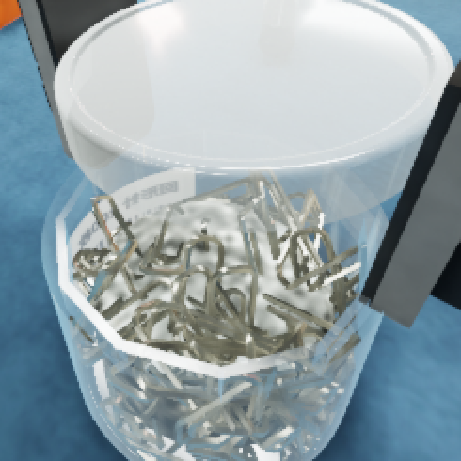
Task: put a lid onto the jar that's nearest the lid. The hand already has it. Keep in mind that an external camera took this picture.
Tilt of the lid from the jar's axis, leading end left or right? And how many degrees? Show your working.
Leading end at (238, 97)
10 mm back along its center line: (238, 41)
If it were straight, that would be at (241, 40)
The difference has a component of 2.9 px left
At about 6.71 px/mm, that's 2.9 / 6.71 = 0.4 mm
Its back end leans asin(0.4 / 10) = 2° that way, so its leading end points right
Final answer: 2° right
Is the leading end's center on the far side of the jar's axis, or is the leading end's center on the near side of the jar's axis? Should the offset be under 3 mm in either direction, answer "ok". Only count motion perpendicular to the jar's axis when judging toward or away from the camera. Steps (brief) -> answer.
Leading end at (238, 97), jar at (210, 218)
Gap along the axis ≈ 14.9 mm
Pushed straight on, it lands at (235, 167)
Its miss has a component of 52.0 px to the far side
Scale that way ≈ 3.94 px/mm
Offset = 52.0 / 3.94 = 13.2 mm
Final answer: Far side
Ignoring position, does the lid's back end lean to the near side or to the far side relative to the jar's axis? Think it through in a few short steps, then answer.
Leading end at (238, 97)
10 mm back along its center line: (238, 41)
If it were straight, that would be at (241, 40)
The difference has a component of 1.0 px to the near side
At about 2.75 px/mm, that's 1.0 / 2.75 = 0.4 mm
Its back end leans asin(0.4 / 10) = 2° that way, so its leading end points to the far side
Final answer: Near side
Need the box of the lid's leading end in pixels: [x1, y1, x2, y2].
[67, 24, 437, 231]
